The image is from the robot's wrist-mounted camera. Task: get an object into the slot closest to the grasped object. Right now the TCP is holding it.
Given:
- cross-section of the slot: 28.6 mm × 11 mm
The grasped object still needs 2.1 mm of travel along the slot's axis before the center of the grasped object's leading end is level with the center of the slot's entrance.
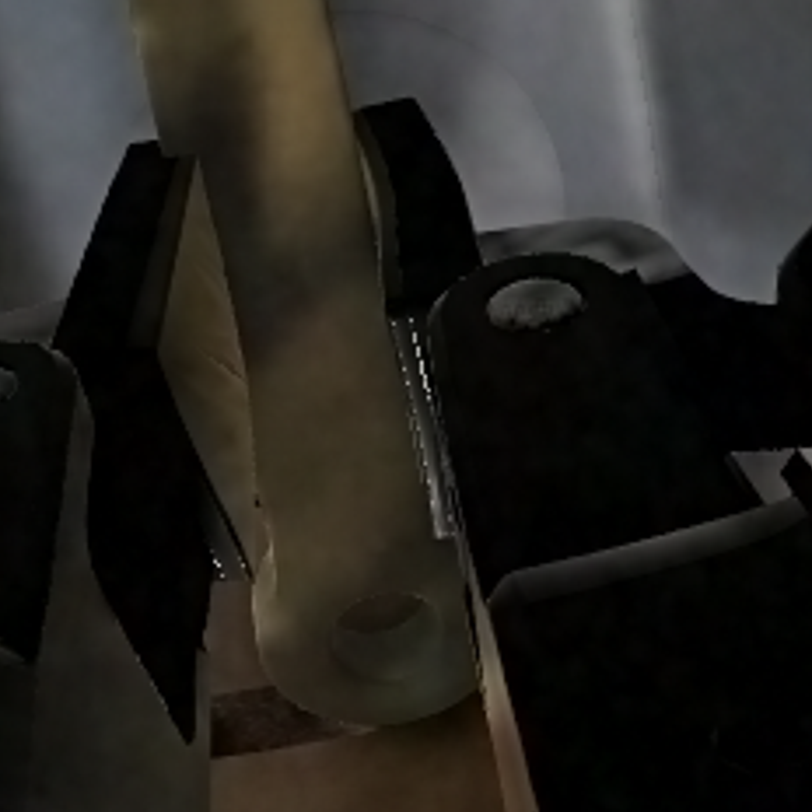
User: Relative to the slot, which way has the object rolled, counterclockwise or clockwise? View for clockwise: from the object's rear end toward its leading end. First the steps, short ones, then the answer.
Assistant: Across its leading end, its midline runs from [356, 710] to [457, 684]
Matched to the slot, that would run from [356, 708] to [458, 686]
So it's rolled about 4° counterclockwise
=> counterclockwise

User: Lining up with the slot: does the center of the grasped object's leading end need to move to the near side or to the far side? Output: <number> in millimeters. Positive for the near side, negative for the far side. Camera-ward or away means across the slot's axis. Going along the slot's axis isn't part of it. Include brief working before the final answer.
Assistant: Leading end at [407, 697], slot at [286, 714]
Gap along the axis ≈ 2.1 mm
Pushed straight in, it lands at [410, 707]
Its miss has a component of 33.7 px to the near side
Scale that way ≈ 5.94 px/mm
Offset = 33.7 / 5.94 = 5.7 mm
=> -5.7

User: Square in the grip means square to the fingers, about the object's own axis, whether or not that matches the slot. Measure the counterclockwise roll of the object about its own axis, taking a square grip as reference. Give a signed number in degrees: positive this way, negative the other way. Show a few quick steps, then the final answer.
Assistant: Across its leading end, its midline runs from [356, 710] to [457, 684]
Square in the fingers, that would run from [356, 707] to [458, 687]
So it's rolled about 6° counterclockwise
=> 6

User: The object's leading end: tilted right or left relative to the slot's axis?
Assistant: left

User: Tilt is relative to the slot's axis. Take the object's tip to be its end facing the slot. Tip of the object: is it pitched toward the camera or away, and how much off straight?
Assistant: Toward, 8°

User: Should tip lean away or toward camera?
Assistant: away
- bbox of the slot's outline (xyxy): [171, 660, 408, 763]
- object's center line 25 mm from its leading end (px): [363, 542]
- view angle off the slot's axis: 40°
